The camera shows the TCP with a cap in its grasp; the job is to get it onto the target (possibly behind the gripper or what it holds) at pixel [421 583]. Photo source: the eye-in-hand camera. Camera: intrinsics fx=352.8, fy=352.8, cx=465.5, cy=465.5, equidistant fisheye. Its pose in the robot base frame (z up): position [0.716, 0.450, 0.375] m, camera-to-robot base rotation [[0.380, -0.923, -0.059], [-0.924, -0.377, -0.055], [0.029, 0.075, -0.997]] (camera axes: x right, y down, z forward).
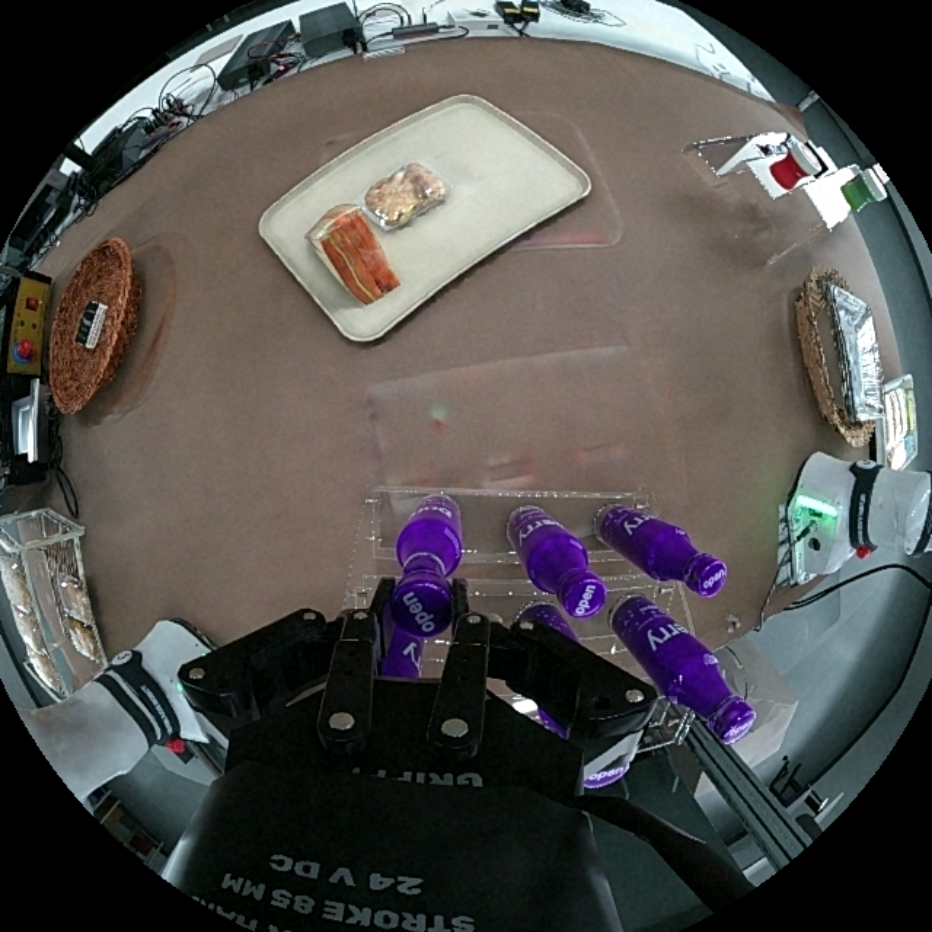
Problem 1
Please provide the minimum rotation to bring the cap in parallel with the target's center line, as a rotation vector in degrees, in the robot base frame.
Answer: [2, -7, 0]
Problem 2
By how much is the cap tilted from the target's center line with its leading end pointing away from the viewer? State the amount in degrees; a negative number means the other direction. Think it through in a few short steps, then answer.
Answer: If it were straight, the cap would be seen about 26° from end-on
It's seen about 19° from end-on
Its rear end leans 26 - 19 = 7° toward the viewer, so its leading end points away from the viewer
=> 7
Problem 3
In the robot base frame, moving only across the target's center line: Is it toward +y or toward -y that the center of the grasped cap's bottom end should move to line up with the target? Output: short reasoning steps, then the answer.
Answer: Move to the right ≈ -3.2 mm, along [0.17, -0.99, 0.00]
Move away from the viewer ≈ 7.0 mm, along [-0.99, -0.17, 0.00]
y: -3.2 × -0.99 + 7.0 × -0.17 = 2.0 mm
=> +y
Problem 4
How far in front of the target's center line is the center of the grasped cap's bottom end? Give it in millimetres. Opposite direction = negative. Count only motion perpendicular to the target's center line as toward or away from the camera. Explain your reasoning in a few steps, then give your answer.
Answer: Leading end at (424, 598), target at (421, 583)
Gap along the axis ≈ 32.2 mm
Pushed straight on, it lands at (429, 574)
Its miss has a component of 11.1 px toward the viewer
Scale that way ≈ 1.6 px/mm
Offset = 11.1 / 1.6 = 6.9 mm
=> 6.9
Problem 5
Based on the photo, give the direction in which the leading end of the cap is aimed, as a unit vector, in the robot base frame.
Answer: [-0.12, -0.03, -0.99]
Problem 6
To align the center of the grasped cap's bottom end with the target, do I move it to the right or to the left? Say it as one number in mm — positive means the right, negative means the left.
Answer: -3.2
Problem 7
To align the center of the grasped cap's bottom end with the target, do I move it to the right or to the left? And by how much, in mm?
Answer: 3.2 mm left
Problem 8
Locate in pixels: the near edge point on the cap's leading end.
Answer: (430, 570)
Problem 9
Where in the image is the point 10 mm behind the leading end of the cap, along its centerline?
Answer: (422, 605)
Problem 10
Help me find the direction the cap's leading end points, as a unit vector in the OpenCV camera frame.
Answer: [-0.04, 0.05, 1.00]
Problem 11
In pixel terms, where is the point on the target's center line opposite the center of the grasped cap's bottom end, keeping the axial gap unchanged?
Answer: (415, 609)
